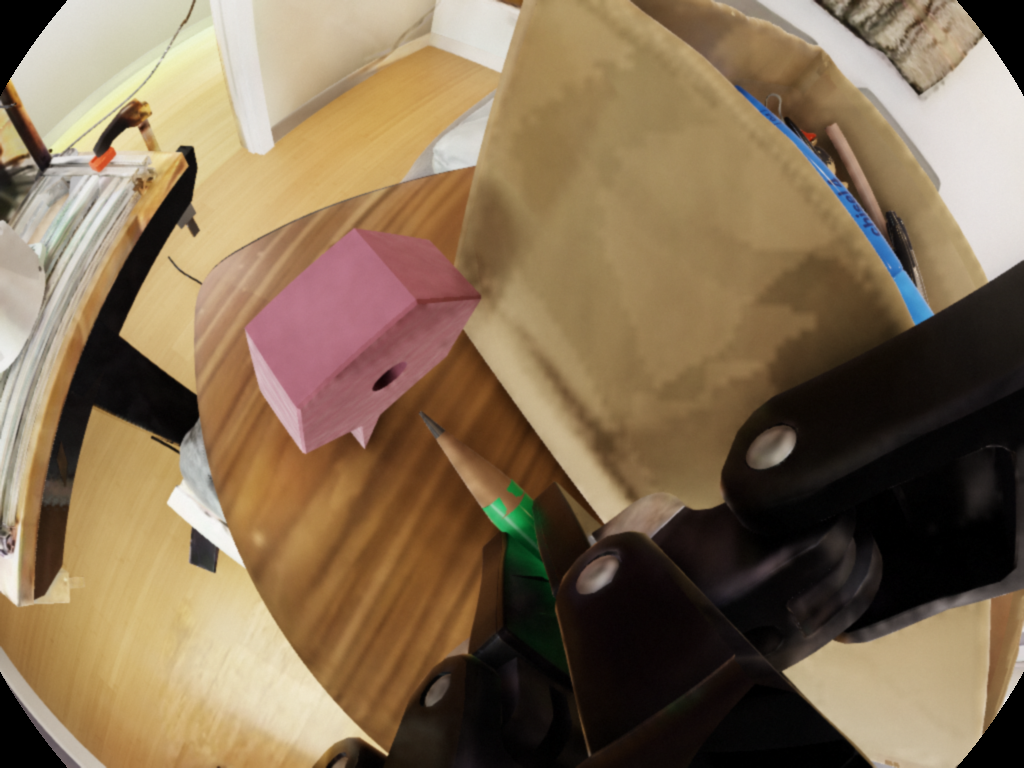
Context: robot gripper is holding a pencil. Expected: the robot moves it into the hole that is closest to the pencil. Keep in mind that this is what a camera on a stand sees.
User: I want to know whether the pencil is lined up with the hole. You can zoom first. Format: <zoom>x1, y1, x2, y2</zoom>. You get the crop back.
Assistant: <zoom>340, 290, 560, 510</zoom>
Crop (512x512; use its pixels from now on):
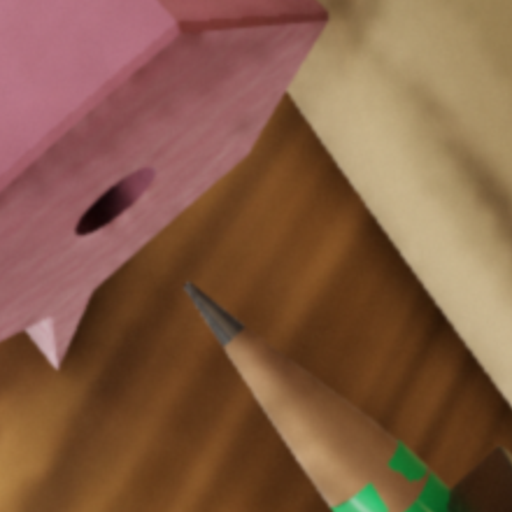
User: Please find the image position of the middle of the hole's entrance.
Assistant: (116, 201)
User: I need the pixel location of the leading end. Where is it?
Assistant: (185, 283)
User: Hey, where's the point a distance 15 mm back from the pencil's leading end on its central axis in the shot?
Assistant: (310, 417)
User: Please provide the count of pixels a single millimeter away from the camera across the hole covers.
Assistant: 3.2
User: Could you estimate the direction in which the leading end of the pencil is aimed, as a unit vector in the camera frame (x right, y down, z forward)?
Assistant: [-0.68, -0.73, -0.02]
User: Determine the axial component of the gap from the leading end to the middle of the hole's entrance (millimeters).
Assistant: 8.6
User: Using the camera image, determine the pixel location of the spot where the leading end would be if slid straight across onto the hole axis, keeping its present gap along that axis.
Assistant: (182, 281)
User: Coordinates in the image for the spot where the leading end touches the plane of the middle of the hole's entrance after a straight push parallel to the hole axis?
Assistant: (120, 205)
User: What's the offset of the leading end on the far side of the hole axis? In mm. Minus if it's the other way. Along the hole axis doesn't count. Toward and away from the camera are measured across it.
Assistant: 1.9
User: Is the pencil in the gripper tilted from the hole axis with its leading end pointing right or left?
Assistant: left
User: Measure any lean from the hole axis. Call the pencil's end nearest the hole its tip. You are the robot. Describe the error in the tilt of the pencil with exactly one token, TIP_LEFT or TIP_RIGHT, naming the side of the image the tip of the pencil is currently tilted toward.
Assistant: TIP_LEFT
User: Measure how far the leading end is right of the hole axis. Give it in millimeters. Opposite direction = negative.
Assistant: 0.1
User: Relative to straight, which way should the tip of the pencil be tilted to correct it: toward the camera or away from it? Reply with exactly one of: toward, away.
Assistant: away
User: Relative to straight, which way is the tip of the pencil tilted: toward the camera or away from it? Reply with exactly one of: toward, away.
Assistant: toward
